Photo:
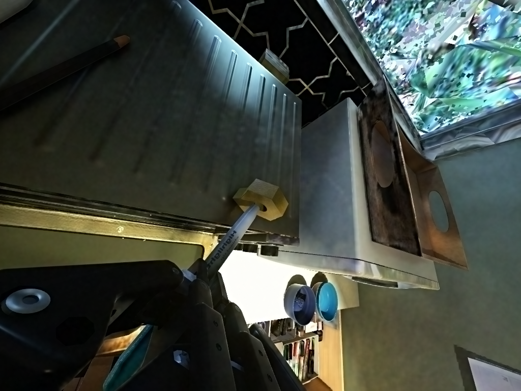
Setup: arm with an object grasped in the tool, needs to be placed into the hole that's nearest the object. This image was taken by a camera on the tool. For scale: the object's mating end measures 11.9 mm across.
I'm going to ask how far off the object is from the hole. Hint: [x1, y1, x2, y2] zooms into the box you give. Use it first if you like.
[210, 170, 310, 270]
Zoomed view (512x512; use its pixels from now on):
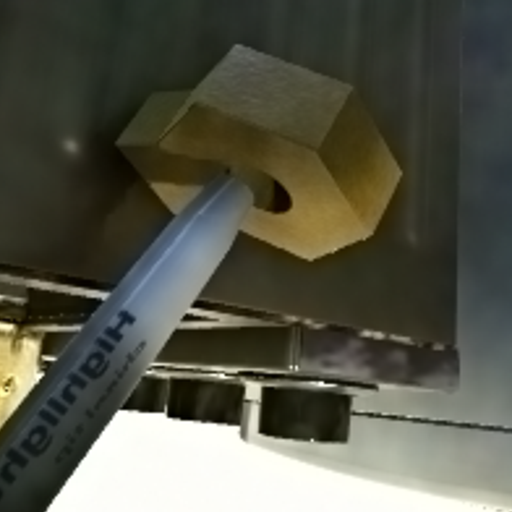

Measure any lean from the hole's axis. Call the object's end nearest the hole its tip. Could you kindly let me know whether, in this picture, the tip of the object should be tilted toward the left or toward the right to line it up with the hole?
The tip should be tilted toward the left.

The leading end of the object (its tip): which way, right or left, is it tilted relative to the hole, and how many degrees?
Right, 5°

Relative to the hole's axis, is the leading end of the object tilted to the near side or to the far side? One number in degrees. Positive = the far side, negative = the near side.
0

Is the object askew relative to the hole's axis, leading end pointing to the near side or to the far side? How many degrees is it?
0°

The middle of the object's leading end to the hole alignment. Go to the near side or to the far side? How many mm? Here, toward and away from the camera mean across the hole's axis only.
Far side, 2.8 mm

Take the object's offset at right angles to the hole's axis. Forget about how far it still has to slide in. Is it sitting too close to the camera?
Yes
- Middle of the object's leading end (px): [236, 188]
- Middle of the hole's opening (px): [257, 189]
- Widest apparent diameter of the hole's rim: 76 px
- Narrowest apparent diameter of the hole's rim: 35 px
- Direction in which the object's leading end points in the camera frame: [0.53, -0.67, 0.52]
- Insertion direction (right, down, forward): [0.45, -0.73, 0.52]
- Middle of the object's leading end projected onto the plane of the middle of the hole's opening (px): [244, 174]
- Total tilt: 5°
